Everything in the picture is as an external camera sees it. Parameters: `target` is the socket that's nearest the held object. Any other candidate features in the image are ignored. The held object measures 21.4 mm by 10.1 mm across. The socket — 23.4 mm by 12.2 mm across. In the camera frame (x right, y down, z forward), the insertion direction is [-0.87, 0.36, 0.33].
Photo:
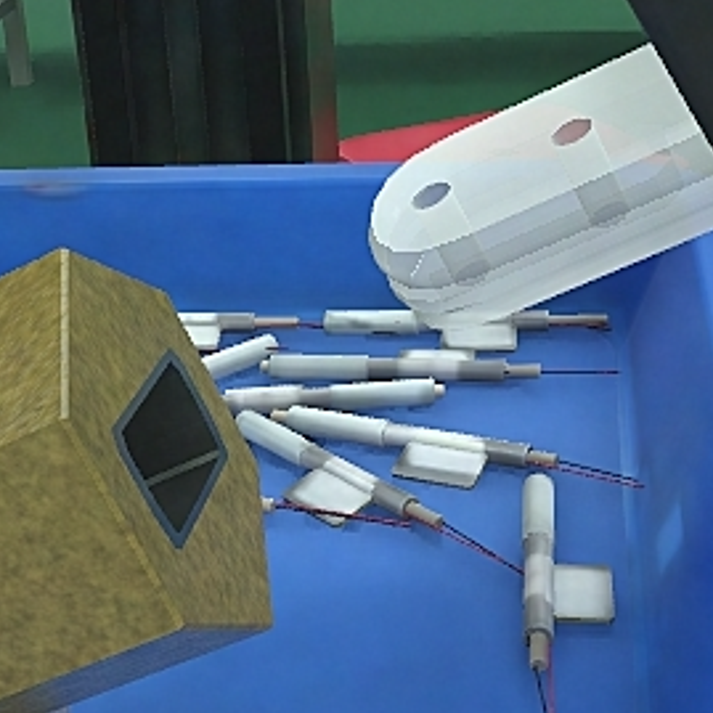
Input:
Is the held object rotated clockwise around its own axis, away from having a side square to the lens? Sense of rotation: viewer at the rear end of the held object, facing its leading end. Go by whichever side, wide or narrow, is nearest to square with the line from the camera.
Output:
No
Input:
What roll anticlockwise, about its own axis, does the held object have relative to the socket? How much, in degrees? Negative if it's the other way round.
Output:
18
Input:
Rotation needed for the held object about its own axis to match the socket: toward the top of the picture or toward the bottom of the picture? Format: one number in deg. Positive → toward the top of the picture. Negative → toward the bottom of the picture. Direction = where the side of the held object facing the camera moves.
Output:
18
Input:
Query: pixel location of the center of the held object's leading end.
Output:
(383, 265)
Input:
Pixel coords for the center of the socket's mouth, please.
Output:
(174, 443)
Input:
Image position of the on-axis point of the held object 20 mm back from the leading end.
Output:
(572, 182)
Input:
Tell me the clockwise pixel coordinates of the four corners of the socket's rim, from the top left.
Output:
(172, 357), (223, 451), (177, 539), (118, 435)
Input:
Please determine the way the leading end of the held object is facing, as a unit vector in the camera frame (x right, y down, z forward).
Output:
[-0.88, 0.35, 0.33]
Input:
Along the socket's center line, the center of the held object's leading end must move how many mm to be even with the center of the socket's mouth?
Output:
28.0 mm
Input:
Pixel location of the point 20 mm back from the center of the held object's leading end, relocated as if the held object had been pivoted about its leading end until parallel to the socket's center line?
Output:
(571, 181)
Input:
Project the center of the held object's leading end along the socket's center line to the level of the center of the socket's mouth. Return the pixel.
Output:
(145, 372)
